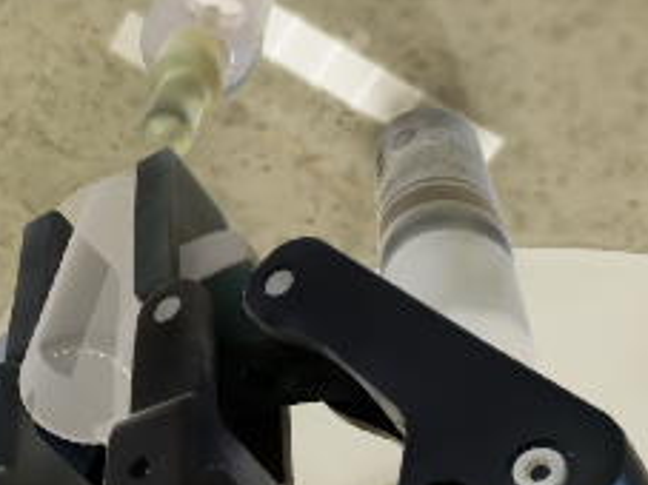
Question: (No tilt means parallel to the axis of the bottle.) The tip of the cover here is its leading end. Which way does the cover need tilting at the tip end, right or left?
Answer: Right

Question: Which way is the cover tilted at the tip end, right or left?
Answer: Left

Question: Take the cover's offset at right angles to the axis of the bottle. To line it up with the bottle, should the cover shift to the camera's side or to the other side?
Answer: the camera's side

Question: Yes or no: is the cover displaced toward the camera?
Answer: No
